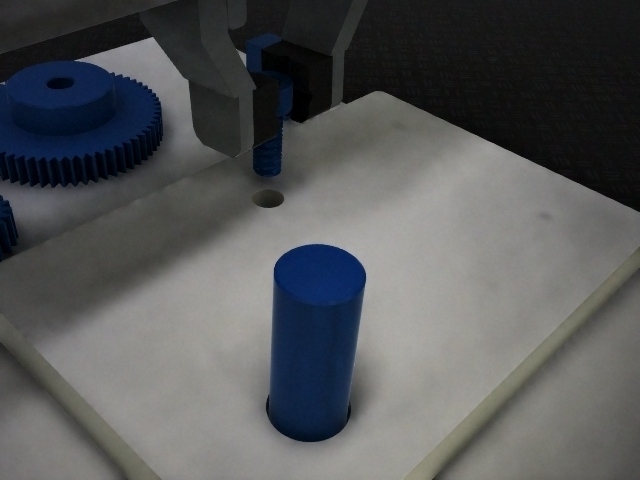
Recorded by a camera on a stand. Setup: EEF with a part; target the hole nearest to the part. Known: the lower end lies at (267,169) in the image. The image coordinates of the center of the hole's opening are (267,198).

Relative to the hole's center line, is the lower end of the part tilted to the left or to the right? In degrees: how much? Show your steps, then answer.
Lower end at (267,169)
10 mm back along its center line: (267,139)
If it were straight, that would be at (267,139)
The difference has a component of 0.0 px to the left
At about 3.59 px/mm, that's 0.0 / 3.59 = 0.0 mm
Its tail end leans asin(0.0 / 10) = 0° that way
Final answer: 0°
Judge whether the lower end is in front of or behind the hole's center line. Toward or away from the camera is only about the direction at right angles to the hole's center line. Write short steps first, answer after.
Lower end at (267,169), hole at (267,198)
Gap along the axis ≈ 2.9 mm
Pushed straight in, it lands at (266,177)
Its miss has a component of 20.1 px away from the viewer
Scale that way ≈ 1.99 px/mm
Offset = 20.1 / 1.99 = 10.1 mm
Final answer: behind
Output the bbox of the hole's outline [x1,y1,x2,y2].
[252, 189, 283, 207]
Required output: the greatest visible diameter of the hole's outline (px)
32
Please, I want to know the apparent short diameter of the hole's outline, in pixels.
18
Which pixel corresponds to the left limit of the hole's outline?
(251,197)
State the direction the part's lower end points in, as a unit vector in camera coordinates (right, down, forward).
[-0.06, 0.79, 0.61]
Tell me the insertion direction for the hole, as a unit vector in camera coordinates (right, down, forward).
[-0.07, 0.78, 0.62]
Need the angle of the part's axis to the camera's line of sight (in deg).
58
